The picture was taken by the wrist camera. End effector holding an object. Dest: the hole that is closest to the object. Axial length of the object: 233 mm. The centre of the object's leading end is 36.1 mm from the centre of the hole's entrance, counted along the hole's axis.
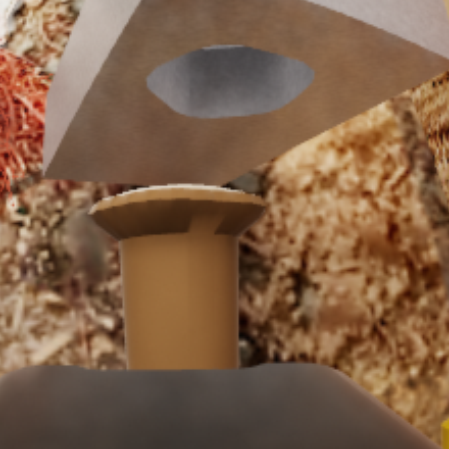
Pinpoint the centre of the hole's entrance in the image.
(230, 86)

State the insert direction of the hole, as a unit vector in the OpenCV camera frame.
[-0.03, -0.99, 0.10]

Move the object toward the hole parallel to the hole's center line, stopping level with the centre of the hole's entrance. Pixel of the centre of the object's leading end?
(174, 87)

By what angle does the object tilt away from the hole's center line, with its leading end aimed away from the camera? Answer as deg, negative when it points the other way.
-3

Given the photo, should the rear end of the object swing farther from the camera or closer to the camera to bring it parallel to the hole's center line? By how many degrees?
3° closer
